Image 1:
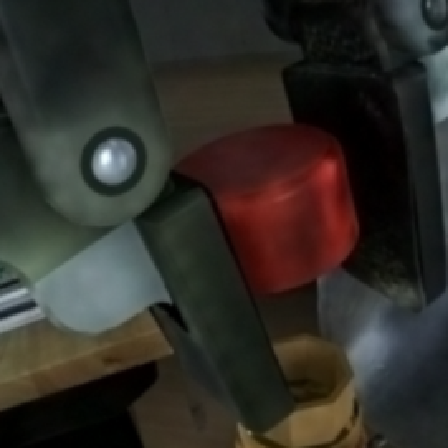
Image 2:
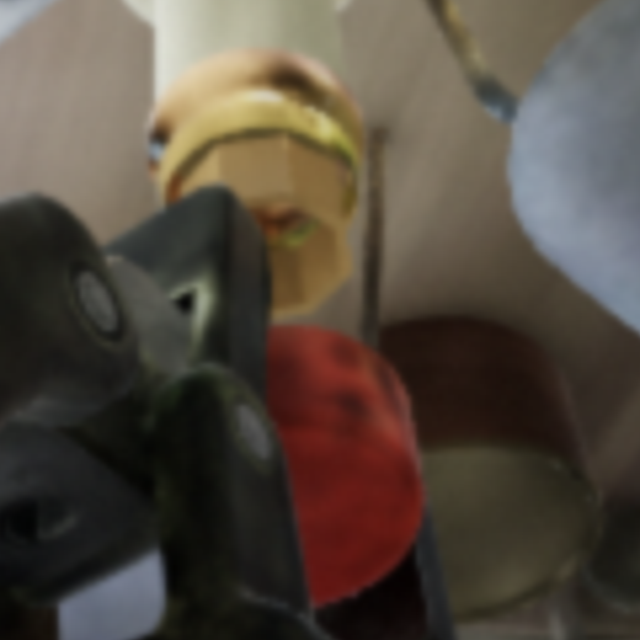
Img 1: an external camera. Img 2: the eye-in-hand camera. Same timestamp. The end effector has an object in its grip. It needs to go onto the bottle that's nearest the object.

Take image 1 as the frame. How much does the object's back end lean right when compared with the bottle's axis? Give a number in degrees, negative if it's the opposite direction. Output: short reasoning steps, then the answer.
Leading end at [274, 241]
10 mm back along its center line: [255, 181]
If it were straight, that would be at [267, 179]
The difference has a component of 11.9 px left
At about 7.47 px/mm, that's 11.9 / 7.47 = 1.6 mm
Its back end leans asin(1.6 / 10) = 9° that way, so its leading end points right
Answer: -9

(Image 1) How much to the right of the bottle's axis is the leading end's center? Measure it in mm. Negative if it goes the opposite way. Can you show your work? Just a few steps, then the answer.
Leading end at [274, 241], bottle at [298, 370]
Gap along the axis ≈ 26.6 mm
Pushed straight on, it lands at [286, 372]
Its miss has a component of 12.1 px left
Scale that way ≈ 5.68 px/mm
Offset = 12.1 / 5.68 = 2.1 mm
Answer: -2.1
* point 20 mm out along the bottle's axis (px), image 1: [291, 276]
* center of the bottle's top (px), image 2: [268, 259]
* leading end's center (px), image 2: [282, 426]
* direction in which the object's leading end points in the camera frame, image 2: [-0.11, -0.42, 0.90]
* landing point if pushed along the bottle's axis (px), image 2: [265, 245]
